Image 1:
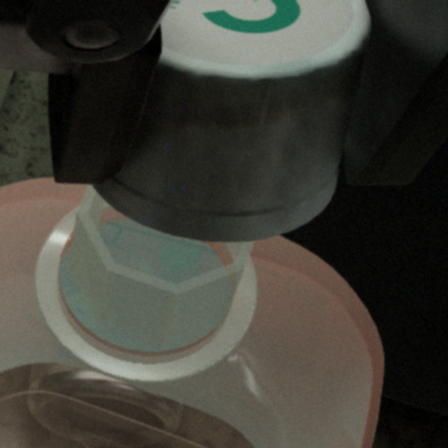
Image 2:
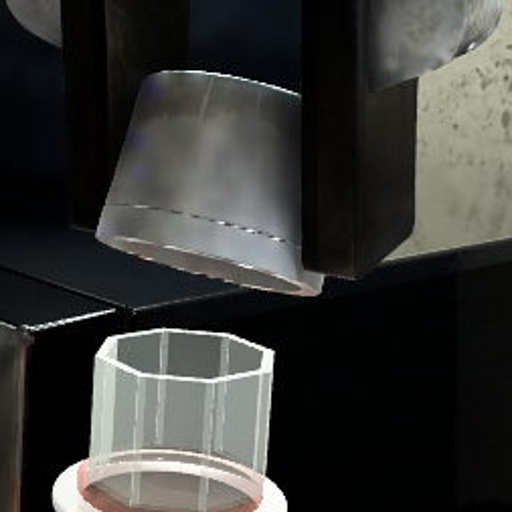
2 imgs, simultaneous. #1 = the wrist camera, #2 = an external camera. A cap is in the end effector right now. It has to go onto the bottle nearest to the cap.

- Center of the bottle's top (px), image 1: (171, 211)
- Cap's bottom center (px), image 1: (208, 167)
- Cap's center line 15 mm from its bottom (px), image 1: (225, 64)
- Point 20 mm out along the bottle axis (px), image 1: (193, 127)
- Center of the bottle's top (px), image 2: (187, 353)
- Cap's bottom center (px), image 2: (206, 267)
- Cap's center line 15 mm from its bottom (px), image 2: (234, 160)
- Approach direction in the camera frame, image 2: [-0.06, 0.99, 0.13]
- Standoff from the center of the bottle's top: 0.0127 m
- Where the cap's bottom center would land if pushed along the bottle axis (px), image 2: (201, 359)
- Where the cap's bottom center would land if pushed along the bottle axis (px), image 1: (193, 218)
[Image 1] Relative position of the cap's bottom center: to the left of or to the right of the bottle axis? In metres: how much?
0.0030 m right
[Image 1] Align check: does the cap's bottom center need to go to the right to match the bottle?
No
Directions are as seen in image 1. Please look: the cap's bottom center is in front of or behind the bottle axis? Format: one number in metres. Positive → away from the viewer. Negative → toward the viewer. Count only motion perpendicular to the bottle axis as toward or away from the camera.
-0.0003
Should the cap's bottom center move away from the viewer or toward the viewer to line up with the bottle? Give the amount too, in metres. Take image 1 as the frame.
0.0003 m away
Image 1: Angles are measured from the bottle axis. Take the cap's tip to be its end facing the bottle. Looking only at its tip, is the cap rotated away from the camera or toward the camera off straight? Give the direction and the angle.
Toward the camera, 20°
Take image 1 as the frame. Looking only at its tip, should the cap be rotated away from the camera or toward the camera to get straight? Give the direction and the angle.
Away from the camera, 20°
